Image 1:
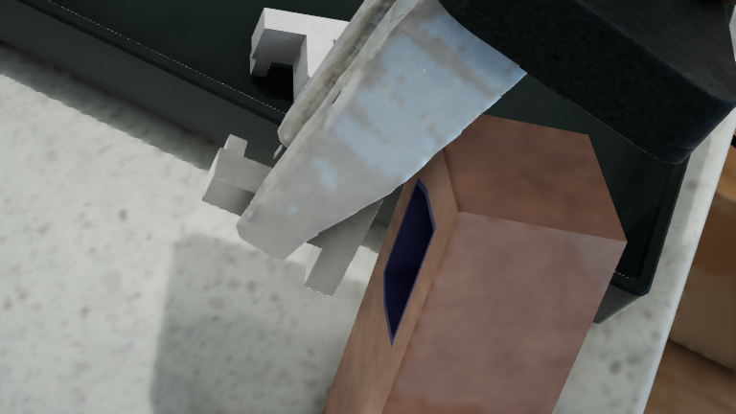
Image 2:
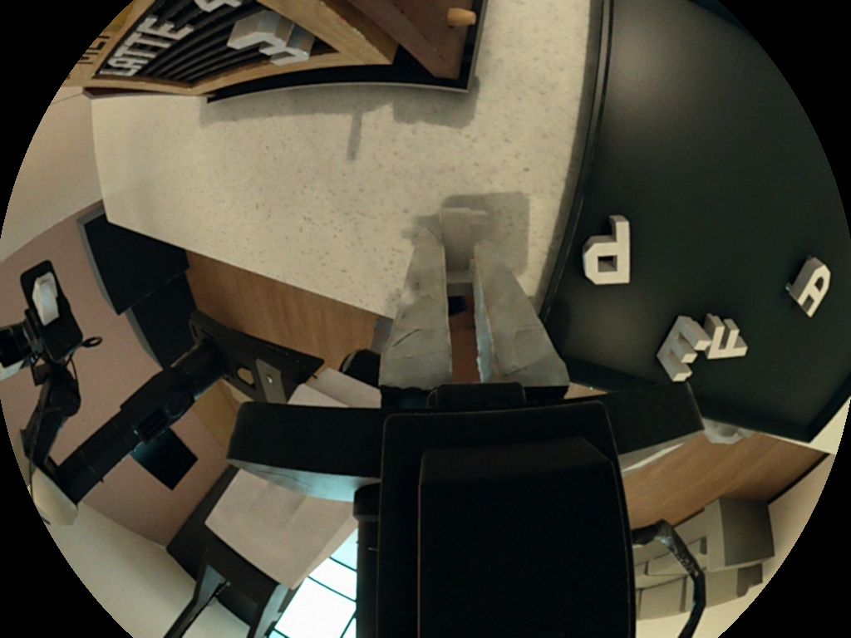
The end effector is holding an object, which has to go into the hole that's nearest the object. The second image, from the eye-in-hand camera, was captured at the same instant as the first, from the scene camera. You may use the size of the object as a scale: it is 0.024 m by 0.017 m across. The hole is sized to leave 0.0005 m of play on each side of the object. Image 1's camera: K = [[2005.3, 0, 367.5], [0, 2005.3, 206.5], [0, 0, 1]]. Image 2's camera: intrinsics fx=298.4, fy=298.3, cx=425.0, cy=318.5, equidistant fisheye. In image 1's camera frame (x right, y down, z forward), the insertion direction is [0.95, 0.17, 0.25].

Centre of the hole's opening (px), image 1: (406, 256)
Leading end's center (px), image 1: (360, 225)
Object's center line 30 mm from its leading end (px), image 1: (212, 165)
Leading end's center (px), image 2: (462, 280)
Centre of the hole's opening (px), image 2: (441, 302)
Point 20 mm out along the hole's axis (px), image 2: (430, 257)
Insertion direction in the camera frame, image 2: [0.23, 0.84, 0.49]
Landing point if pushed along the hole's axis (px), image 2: (465, 295)
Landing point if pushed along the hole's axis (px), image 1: (396, 231)
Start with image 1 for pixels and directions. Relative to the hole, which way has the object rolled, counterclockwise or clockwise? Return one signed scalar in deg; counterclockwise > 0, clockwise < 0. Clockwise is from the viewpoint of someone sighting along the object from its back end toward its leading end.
0
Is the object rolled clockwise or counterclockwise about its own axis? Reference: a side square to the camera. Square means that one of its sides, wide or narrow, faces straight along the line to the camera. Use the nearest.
Clockwise
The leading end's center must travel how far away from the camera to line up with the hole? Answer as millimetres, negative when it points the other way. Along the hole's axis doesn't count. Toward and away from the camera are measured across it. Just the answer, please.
-9.8
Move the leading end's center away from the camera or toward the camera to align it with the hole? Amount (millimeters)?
Toward, 9.8 mm
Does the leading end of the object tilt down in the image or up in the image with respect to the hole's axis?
Down
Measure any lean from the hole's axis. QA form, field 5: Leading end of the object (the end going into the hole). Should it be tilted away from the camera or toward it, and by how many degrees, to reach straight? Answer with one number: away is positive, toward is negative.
5°
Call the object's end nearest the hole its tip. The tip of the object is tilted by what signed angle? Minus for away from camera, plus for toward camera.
+5°
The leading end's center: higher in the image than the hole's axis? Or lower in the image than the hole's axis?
Higher
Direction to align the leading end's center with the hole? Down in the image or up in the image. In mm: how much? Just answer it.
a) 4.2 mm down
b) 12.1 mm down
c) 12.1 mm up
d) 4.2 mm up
a
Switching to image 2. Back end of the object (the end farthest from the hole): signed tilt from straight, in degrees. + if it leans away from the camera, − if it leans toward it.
-7°
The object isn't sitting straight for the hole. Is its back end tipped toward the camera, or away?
Toward
